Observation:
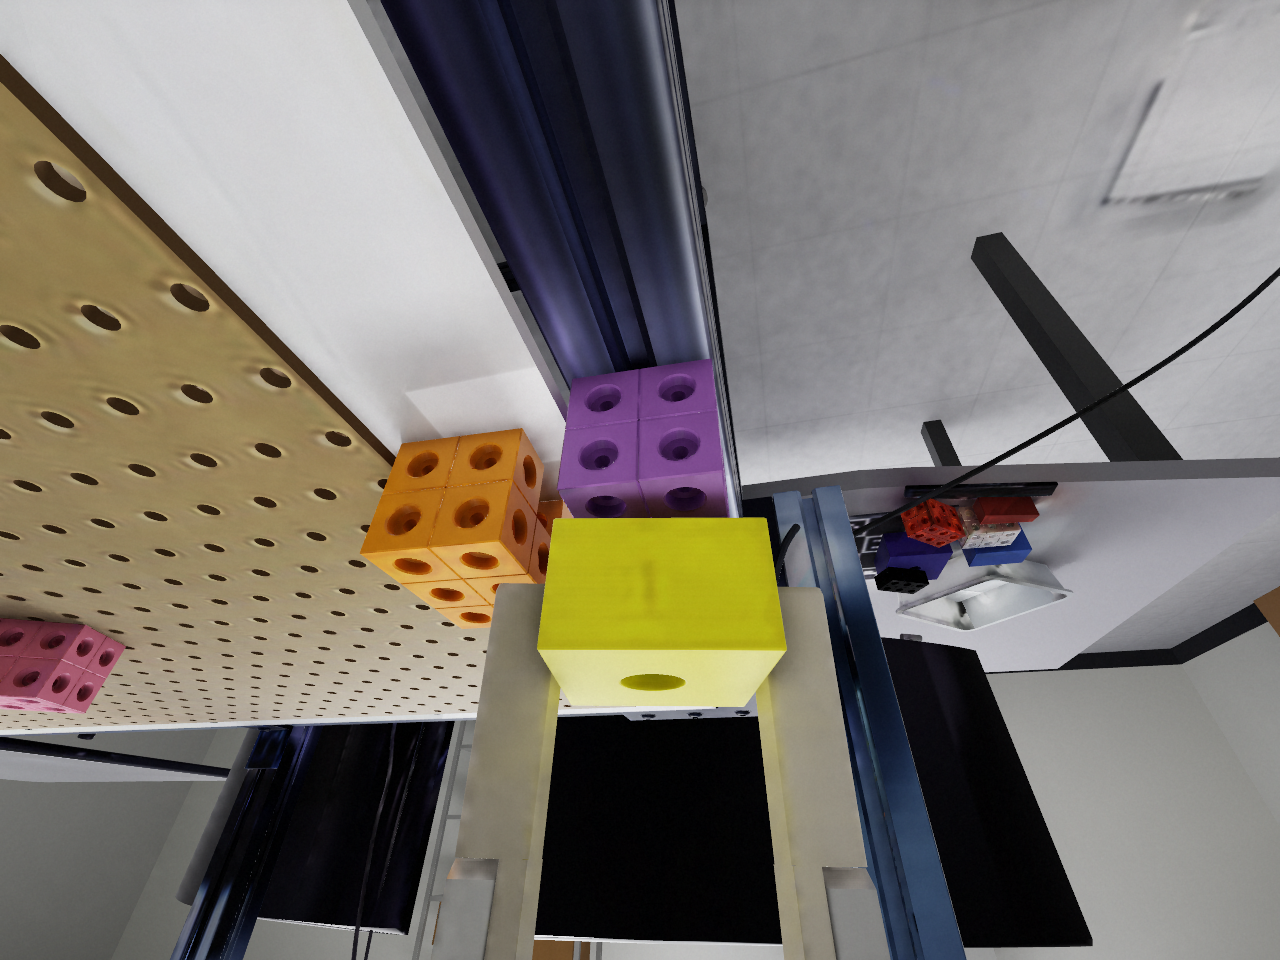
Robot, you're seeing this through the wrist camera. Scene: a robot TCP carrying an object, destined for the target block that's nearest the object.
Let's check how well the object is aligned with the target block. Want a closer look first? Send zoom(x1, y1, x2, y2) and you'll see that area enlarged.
zoom(470, 450, 820, 800)
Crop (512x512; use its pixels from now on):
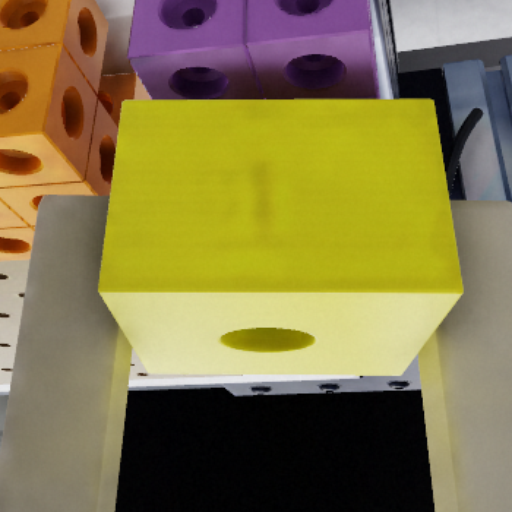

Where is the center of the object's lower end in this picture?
x=275, y=171

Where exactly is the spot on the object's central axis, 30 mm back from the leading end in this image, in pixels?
x=277, y=341

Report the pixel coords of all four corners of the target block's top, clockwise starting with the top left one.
x=123, y=57, x=371, y=30, x=391, y=190, x=210, y=203

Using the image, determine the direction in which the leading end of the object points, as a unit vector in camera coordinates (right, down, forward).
[0.01, -0.82, 0.58]

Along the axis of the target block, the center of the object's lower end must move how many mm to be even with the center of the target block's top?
9.3 mm

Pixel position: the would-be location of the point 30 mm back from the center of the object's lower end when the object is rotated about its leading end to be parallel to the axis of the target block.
x=277, y=340

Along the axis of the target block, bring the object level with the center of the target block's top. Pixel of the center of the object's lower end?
x=275, y=127

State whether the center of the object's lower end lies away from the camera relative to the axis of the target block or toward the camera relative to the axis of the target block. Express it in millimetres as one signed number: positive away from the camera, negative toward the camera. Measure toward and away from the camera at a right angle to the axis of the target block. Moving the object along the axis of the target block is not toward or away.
-2.3

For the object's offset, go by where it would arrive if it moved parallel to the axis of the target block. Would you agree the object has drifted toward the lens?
Yes

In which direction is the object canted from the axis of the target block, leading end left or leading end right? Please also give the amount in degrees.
0 degrees

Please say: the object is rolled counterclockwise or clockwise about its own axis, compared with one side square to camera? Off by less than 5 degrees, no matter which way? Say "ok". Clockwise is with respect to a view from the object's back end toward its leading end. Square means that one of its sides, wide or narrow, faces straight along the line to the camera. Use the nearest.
ok

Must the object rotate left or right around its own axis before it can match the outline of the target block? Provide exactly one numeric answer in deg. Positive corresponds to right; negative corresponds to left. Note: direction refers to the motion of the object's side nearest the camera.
-11

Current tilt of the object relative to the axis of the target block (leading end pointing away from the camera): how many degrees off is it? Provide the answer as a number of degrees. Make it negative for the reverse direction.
-1

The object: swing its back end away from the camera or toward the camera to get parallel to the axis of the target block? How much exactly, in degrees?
toward, 1 degree
